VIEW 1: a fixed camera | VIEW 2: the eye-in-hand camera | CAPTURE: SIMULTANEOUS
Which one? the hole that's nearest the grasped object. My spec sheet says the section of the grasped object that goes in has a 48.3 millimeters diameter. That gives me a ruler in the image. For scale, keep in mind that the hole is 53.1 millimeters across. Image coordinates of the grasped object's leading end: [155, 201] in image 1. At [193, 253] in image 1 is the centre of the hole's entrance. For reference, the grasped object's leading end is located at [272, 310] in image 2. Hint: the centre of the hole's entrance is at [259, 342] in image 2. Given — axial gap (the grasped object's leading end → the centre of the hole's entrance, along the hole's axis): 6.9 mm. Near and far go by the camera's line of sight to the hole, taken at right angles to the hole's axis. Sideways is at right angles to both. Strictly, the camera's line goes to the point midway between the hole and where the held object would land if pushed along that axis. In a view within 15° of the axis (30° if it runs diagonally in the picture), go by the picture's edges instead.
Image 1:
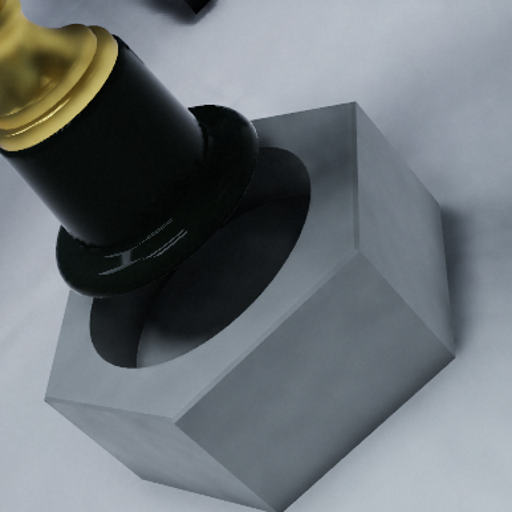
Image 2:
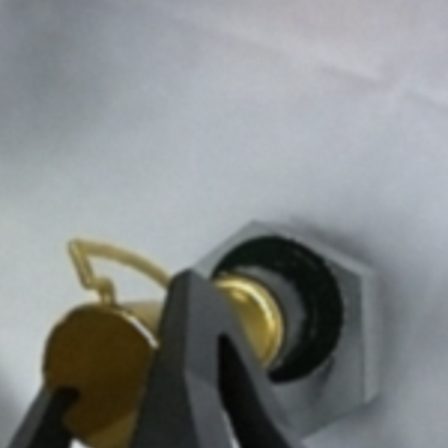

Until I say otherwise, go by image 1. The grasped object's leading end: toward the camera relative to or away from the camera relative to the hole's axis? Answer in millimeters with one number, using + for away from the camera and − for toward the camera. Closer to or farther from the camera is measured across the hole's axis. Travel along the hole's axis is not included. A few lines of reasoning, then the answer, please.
Image 1: leading end at [155, 201], hole at [193, 253]
Image 2: leading end at [272, 310], hole at [259, 342]
Let g be the gap along the axis, d the offset away from image 1's camera, and s the offset downward in image 1
s ≈ -1.9 mm
In image 1 it looks 12.7 mm out along the axis: 0.87 g + 0.49 d = 12.7
In image 2 it looks -7.0 mm out along the axis: 0.4 g - 0.63 d + 0.67 s = -7.0
Solving: g = 7.0 mm, d = 13.5 mm
=> 13.5
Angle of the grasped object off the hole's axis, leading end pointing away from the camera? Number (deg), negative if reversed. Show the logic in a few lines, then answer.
If it were straight, the grasped object would be seen about 64° from end-on
It's seen about 61° from end-on
Its back end leans 64 - 61 = 3° toward the camera, so its leading end points away from the camera
=> 3
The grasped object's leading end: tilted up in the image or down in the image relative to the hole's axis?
down
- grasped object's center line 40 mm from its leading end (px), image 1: [25, 58]
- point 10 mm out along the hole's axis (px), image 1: [160, 221]
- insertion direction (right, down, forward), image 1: [0.67, 0.58, 0.46]
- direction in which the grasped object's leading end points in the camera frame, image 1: [0.62, 0.59, 0.52]
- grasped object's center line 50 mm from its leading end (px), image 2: [204, 339]
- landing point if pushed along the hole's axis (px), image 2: [280, 308]
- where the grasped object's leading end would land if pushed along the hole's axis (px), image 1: [176, 223]
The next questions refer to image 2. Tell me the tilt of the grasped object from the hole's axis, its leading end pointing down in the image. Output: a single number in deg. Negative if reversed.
-4
